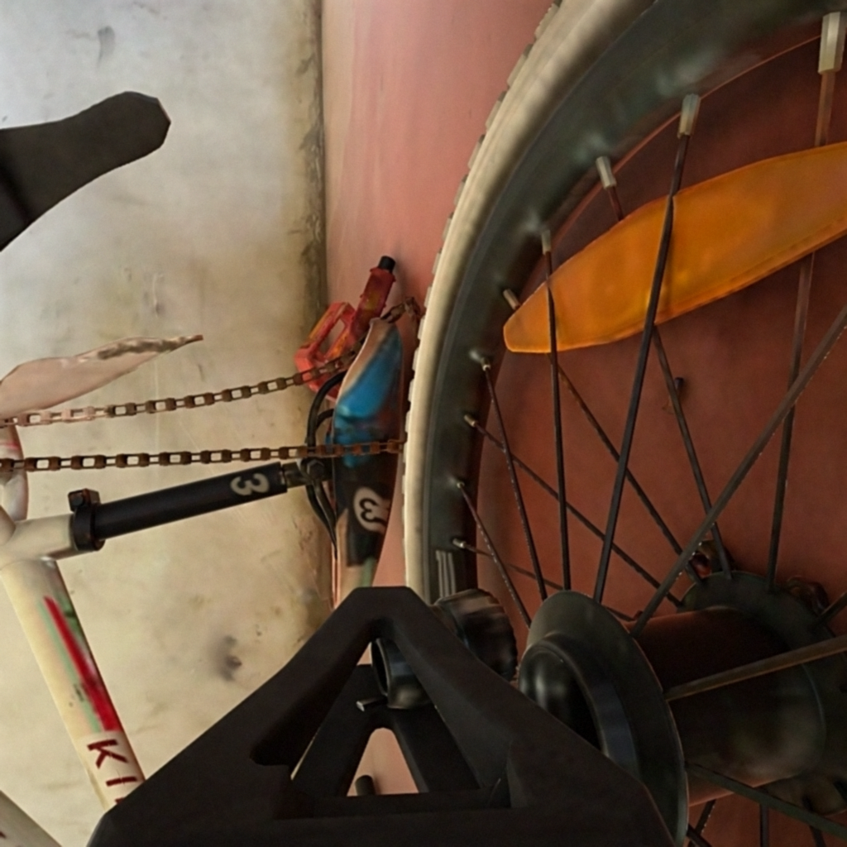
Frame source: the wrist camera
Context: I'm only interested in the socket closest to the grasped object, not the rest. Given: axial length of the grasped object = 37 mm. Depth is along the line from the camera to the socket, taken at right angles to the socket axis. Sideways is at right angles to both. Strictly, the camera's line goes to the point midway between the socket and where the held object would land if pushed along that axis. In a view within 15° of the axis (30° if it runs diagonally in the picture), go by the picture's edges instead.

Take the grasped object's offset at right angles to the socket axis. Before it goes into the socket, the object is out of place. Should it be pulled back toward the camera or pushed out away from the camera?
Pulled back
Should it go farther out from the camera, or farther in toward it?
Farther in toward the camera, 5.7 mm.
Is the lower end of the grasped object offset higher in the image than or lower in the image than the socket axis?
higher
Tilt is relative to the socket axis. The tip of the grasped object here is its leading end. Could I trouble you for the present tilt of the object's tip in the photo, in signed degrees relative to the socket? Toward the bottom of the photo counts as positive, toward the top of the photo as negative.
-6°
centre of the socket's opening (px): (554, 730)
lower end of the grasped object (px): (496, 633)
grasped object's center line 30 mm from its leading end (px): (383, 666)
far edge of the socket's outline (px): (523, 730)
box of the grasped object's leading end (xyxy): [476, 587, 520, 682]
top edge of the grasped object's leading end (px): (482, 588)
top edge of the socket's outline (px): (535, 650)
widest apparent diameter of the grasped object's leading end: 98 px
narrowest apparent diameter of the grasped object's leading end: 37 px
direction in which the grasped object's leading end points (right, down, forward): [0.93, -0.12, 0.36]
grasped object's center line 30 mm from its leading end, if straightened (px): (380, 652)
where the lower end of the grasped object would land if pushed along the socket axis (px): (520, 630)
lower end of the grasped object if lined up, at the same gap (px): (529, 735)
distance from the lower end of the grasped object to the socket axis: 23.4 mm
